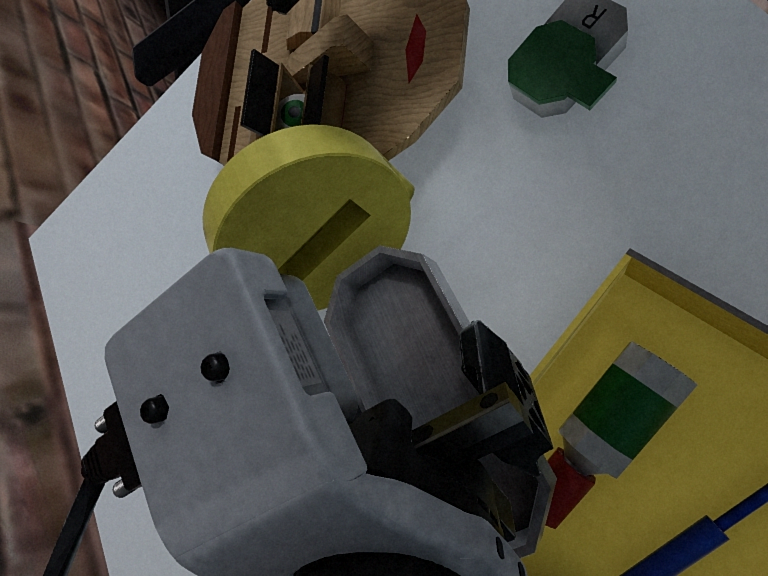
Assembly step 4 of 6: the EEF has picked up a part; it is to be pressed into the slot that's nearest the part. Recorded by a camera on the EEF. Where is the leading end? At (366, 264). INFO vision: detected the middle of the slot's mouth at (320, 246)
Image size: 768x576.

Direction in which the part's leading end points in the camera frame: [-0.40, -0.83, 0.38]
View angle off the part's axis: 64°

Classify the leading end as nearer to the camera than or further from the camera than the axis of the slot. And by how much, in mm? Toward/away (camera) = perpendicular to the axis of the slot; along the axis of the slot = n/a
4 mm nearer
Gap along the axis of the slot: 31 mm
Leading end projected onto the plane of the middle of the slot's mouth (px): (344, 227)

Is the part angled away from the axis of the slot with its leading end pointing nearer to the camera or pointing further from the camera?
Nearer
